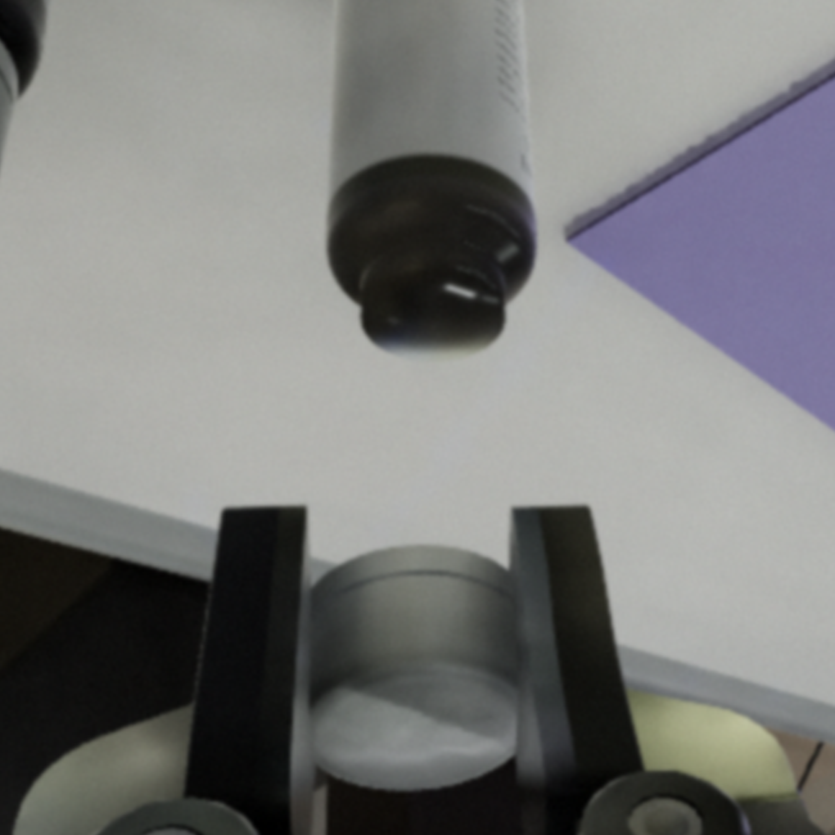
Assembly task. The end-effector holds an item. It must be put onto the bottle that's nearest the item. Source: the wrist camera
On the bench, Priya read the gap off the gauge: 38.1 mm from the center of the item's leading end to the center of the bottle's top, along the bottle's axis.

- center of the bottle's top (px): (433, 320)
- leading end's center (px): (415, 612)
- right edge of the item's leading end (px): (527, 606)
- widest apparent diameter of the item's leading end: 226 px
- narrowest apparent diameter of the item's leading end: 133 px
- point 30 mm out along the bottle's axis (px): (437, 555)
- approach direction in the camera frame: [-0.12, -0.82, 0.57]
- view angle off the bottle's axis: 53°
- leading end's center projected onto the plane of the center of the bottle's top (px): (414, 299)
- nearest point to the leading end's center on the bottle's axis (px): (438, 628)
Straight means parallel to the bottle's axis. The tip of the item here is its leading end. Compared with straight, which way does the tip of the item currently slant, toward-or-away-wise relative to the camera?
Away from the camera
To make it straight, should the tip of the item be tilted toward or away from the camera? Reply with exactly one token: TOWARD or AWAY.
TOWARD
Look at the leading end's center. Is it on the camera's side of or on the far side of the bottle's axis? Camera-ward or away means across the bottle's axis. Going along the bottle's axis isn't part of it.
camera's side
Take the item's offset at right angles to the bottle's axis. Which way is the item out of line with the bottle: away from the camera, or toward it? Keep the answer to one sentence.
It is out of line toward the camera.
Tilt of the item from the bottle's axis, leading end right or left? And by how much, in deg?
1° left
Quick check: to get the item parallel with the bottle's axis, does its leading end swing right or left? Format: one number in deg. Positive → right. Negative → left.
1
